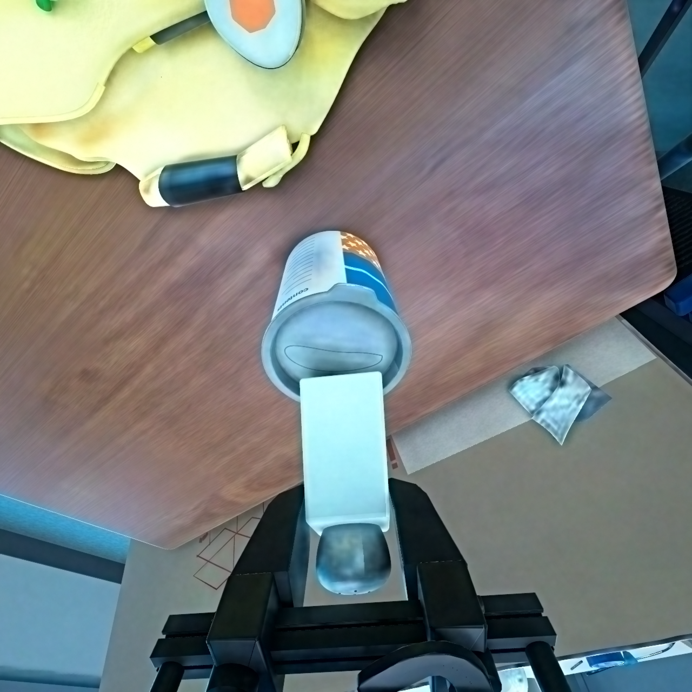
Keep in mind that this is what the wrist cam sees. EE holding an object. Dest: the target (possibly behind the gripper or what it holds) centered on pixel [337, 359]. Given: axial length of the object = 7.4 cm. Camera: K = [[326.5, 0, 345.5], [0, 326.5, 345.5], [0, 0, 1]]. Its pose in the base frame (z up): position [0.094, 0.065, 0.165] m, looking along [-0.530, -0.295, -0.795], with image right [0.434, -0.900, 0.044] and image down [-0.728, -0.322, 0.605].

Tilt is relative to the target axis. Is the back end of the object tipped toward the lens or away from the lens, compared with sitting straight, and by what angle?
Away from the lens, 14°
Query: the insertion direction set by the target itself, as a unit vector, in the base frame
[0.00, 0.00, -1.00]
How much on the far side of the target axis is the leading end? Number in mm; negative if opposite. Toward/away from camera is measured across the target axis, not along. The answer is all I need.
17.4
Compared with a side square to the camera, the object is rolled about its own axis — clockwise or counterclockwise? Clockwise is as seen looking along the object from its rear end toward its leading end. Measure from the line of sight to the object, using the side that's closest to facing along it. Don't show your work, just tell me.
counterclockwise
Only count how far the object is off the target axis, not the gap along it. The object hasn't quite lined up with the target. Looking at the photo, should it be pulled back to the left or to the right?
It should be pulled back to the left.
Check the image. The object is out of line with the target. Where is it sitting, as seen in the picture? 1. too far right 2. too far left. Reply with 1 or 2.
1
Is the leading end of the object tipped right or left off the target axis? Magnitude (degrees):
0°
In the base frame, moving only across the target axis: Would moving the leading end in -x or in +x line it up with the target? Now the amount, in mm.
+x, 14.4 mm
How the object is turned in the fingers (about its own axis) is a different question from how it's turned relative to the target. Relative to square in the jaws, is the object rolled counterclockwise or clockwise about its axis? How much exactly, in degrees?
0°
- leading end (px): [344, 394]
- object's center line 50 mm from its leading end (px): [350, 513]
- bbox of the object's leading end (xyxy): [299, 369, 381, 415]
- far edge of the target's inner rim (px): [339, 404]
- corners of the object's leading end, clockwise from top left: [299, 377], [381, 369], [381, 409], [313, 415]
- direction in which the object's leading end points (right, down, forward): [-0.05, -0.78, 0.62]
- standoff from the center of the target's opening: 5.2 mm
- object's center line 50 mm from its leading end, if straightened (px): [350, 500]
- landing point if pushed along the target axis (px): [343, 387]
